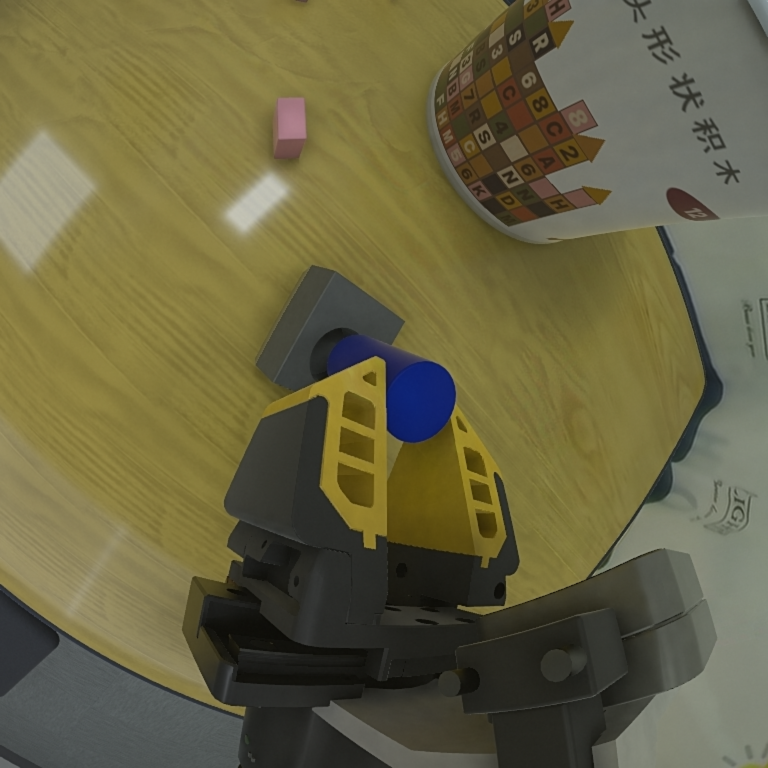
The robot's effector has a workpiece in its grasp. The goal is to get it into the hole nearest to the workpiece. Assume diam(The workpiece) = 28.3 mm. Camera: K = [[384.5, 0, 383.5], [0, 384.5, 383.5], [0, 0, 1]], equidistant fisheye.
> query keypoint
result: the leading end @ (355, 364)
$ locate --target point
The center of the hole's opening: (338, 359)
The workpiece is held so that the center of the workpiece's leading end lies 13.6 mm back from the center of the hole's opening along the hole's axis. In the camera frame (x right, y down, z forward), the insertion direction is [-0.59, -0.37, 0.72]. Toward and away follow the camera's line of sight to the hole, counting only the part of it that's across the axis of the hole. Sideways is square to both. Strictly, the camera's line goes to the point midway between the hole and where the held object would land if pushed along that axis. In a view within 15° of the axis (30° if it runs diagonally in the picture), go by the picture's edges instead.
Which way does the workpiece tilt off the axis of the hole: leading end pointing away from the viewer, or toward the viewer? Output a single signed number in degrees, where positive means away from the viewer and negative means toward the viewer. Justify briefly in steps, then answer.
Leading end at (355, 364)
50 mm back along its center line: (410, 396)
If it were straight, that would be at (430, 410)
The difference has a component of 20.9 px toward the viewer
At about 1.8 px/mm, that's 20.9 / 1.8 = 11.6 mm
Its back end leans asin(11.6 / 50) = 13° that way, so its leading end points away from the viewer
Answer: 13

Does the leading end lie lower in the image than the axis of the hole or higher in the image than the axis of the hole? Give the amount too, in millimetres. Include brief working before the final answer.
Leading end at (355, 364), hole at (338, 359)
Gap along the axis ≈ 13.6 mm
Pushed straight in, it lands at (340, 355)
Its miss has a component of 4.1 px toward the top of the picture
Scale that way ≈ 2.07 px/mm
Offset = 4.1 / 2.07 = 2.0 mm
Answer: 2.0 mm higher

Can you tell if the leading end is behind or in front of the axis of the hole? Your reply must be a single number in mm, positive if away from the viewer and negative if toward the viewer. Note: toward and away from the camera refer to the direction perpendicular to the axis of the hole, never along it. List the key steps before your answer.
Leading end at (355, 364), hole at (338, 359)
Gap along the axis ≈ 13.6 mm
Pushed straight in, it lands at (340, 355)
Its miss has a component of 0.1 px away from the viewer
Scale that way ≈ 1.66 px/mm
Offset = 0.1 / 1.66 = 0.1 mm
Answer: 0.1

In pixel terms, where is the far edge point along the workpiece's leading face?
(378, 379)

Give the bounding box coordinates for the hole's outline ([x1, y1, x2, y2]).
[309, 327, 365, 389]

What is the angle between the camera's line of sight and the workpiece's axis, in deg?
26

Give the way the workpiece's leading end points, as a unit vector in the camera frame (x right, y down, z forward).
[-0.44, -0.26, 0.86]
